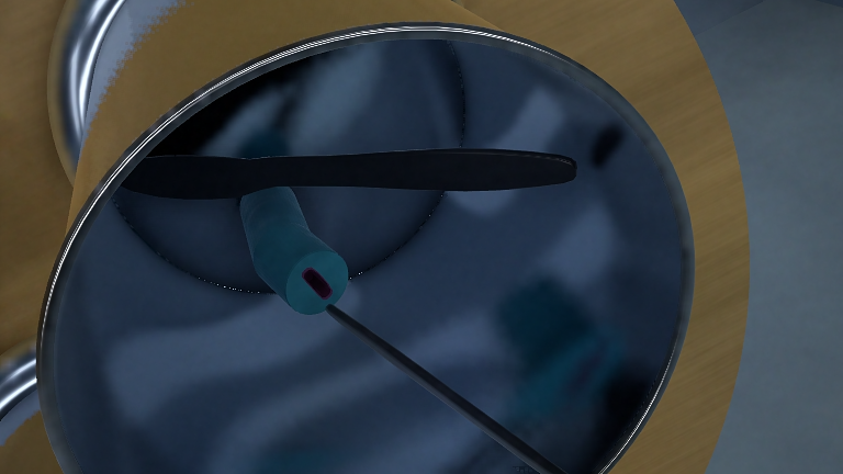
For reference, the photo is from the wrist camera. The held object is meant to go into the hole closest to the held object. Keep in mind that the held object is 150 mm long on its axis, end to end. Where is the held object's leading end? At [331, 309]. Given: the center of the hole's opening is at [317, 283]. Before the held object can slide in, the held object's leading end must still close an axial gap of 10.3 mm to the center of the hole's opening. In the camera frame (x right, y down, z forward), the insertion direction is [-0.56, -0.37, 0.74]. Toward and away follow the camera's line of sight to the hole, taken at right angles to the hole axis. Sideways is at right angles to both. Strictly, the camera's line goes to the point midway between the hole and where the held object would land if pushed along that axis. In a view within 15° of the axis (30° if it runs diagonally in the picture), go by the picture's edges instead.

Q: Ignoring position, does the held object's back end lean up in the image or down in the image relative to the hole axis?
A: Up

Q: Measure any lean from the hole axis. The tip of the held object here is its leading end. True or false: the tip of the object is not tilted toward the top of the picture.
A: True
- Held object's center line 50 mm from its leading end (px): [439, 389]
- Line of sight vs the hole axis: 39°
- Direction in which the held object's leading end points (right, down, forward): [-0.59, -0.31, 0.74]
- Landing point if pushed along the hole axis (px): [314, 294]
